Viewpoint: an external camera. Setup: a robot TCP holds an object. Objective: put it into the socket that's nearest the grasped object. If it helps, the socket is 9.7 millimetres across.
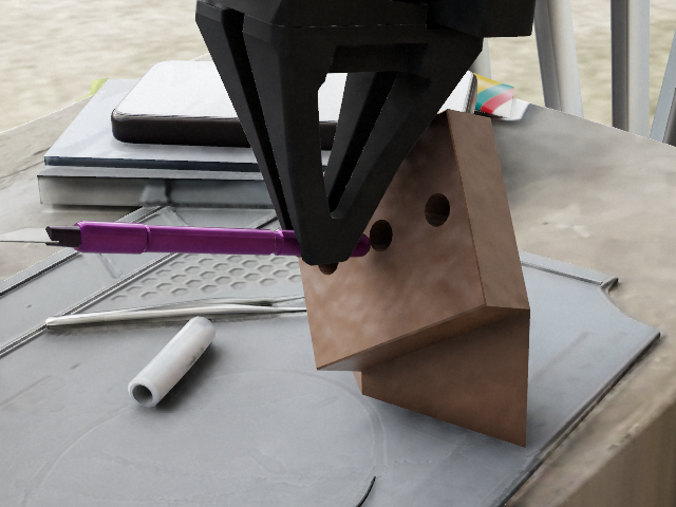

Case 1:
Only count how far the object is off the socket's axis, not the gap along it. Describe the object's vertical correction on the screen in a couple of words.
Move it up

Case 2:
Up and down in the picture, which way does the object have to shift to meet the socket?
Up

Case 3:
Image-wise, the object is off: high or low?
Low

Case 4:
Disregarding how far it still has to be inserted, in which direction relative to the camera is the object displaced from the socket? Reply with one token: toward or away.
away

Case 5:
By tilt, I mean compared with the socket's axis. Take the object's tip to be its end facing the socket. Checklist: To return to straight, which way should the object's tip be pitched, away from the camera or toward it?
The tip should be pitched 9° away from the camera.

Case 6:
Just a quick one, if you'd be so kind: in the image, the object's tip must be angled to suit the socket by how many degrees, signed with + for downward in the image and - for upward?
+4°

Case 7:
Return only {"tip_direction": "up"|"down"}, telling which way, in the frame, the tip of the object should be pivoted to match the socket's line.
{"tip_direction": "down"}

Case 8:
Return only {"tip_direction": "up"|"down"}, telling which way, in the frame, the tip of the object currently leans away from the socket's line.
{"tip_direction": "up"}
